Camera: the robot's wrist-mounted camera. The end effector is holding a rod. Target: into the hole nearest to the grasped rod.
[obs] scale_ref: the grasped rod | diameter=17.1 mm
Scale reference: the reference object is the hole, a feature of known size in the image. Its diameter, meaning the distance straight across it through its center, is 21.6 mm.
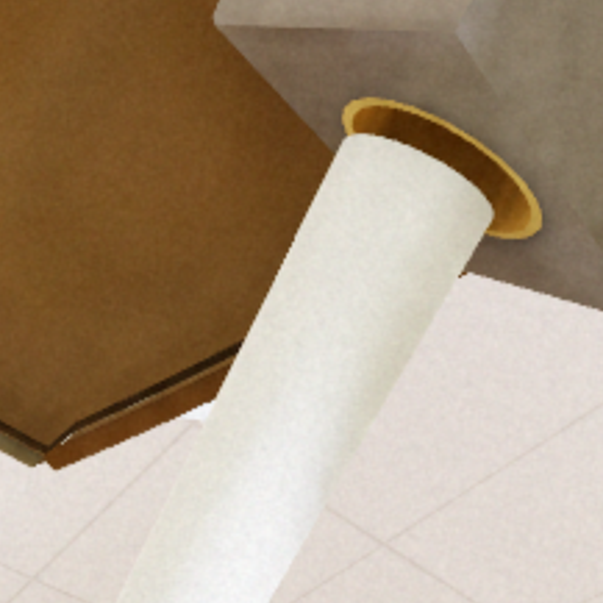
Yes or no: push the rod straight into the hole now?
No. Tilt the rod's tail end 3° to the left, pivoting on its leading end. Move the rod 0.0038 m away from the viewer. Then guide it straight in.
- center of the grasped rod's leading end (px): (416, 181)
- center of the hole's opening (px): (439, 172)
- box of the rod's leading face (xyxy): [342, 134, 493, 225]
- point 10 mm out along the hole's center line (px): (380, 271)
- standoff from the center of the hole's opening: 0.0027 m
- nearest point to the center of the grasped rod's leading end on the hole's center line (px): (423, 200)
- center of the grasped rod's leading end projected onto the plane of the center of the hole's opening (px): (433, 153)
